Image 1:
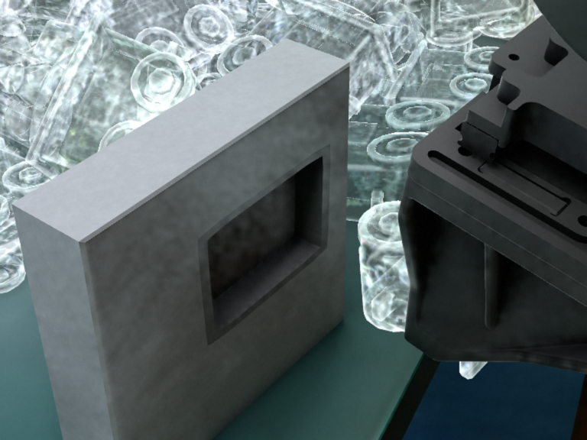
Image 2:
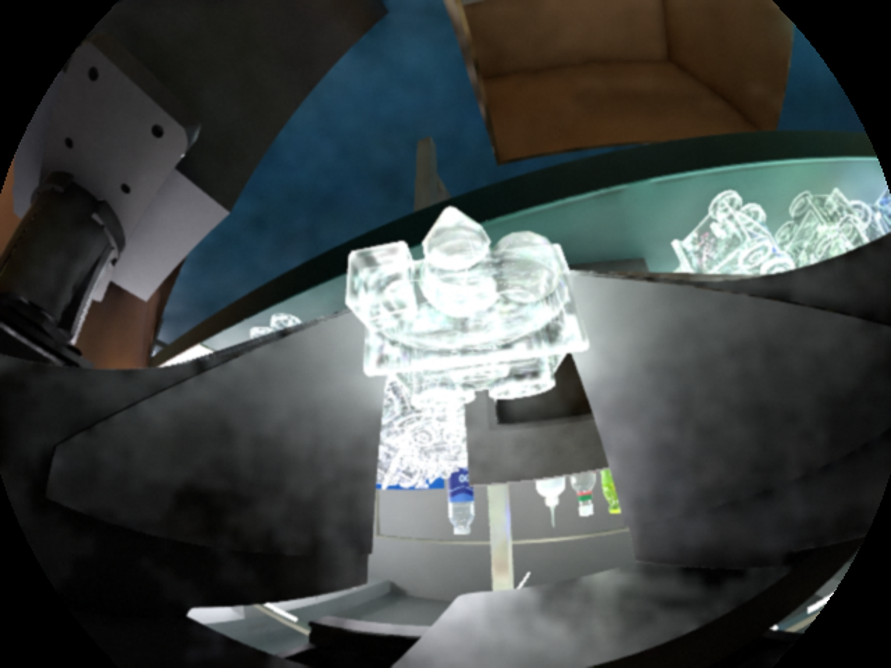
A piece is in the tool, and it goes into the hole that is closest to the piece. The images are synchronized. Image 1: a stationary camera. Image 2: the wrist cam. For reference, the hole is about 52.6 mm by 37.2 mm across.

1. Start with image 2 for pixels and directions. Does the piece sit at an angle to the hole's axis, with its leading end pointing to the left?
yes
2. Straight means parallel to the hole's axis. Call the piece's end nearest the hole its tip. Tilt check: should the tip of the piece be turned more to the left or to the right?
right
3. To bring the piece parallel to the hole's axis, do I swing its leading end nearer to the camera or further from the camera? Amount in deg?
3° nearer
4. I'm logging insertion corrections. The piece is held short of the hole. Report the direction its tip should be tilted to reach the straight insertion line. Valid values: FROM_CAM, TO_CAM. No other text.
TO_CAM
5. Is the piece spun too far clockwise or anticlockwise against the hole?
anticlockwise
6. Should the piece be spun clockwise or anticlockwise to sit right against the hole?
clockwise
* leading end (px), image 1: (393, 231)
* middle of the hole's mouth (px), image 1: (269, 243)
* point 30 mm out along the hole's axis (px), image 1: (350, 283)
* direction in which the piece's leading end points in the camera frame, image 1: [-0.77, -0.34, 0.54]
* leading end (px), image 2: (479, 360)
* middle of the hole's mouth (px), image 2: (551, 377)
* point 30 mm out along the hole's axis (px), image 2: (560, 351)
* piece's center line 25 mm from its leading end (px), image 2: (472, 335)
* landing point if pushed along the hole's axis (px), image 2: (484, 380)
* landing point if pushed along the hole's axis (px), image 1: (329, 202)
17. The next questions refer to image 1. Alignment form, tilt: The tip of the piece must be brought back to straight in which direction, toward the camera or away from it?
The tip must be brought back 3° toward the camera.
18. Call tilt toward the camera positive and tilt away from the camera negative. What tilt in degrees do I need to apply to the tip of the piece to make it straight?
+3°
